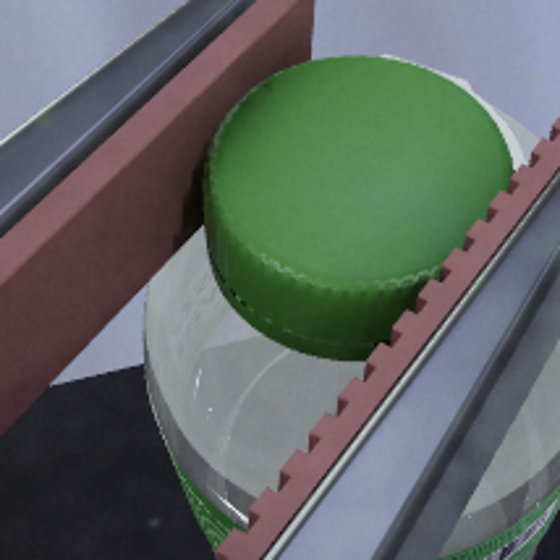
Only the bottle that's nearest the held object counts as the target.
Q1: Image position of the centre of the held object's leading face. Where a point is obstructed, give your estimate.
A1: [360, 235]
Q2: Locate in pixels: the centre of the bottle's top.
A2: [392, 154]
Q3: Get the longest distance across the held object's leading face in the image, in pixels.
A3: 301 px
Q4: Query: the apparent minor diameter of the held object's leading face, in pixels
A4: 240 px
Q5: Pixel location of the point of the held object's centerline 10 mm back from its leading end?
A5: [363, 174]
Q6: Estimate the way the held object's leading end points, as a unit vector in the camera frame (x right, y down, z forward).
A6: [-0.19, 0.60, 0.78]
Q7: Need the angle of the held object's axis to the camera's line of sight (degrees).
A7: 35°
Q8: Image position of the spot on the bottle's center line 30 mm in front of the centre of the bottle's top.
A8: [397, 19]
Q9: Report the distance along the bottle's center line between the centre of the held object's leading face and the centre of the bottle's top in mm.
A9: 9 mm
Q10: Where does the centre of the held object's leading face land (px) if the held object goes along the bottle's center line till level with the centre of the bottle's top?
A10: [360, 266]
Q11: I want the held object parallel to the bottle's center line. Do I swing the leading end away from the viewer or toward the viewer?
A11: Away
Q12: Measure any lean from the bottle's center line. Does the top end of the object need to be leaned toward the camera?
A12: Yes
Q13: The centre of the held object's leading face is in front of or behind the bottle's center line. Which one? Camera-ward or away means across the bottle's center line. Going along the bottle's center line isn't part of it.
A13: In front
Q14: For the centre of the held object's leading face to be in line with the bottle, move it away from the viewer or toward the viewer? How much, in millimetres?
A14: Away, 13 mm
